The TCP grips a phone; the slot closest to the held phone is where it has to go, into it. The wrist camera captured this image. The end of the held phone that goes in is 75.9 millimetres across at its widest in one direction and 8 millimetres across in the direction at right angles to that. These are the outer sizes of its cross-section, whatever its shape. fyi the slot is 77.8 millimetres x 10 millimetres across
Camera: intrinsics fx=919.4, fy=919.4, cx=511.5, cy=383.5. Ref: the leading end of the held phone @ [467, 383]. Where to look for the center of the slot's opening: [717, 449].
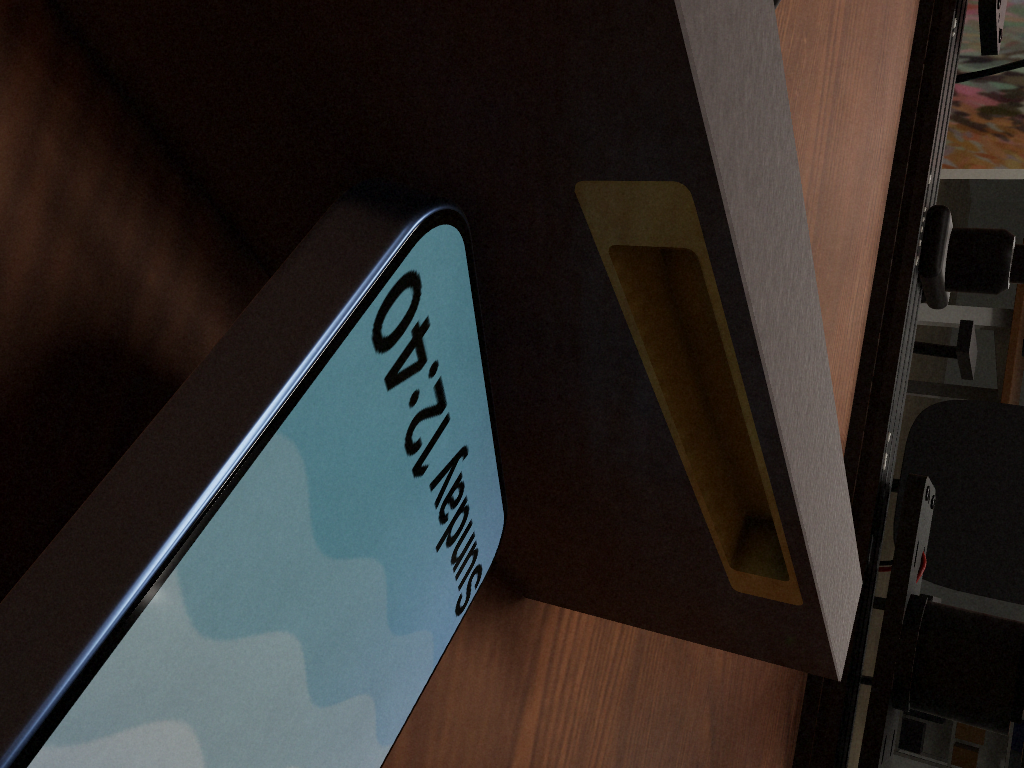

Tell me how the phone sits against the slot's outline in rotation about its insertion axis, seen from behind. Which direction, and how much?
Clockwise, 17 degrees
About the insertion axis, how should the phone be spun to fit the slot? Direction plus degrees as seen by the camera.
CCW 17°
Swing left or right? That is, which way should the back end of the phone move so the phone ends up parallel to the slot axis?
right
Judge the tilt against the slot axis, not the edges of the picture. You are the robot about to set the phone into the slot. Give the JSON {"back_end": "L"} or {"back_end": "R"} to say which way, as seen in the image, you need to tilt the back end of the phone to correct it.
{"back_end": "R"}
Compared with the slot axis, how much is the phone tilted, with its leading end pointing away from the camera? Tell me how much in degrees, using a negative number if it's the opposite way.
+1
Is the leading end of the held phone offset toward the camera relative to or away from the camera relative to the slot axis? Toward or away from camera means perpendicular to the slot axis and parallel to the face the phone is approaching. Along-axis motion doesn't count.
toward
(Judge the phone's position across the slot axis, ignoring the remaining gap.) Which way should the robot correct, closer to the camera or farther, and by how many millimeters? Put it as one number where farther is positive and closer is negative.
+11 mm
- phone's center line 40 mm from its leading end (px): [278, 680]
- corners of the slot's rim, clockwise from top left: [605, 244], [695, 248], [790, 582], [730, 569]
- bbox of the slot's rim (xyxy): [605, 244, 790, 582]
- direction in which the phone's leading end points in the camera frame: [0.46, -0.75, 0.48]
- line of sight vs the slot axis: 61°
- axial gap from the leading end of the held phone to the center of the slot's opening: 11 mm
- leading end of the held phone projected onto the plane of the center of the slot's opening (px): [501, 316]
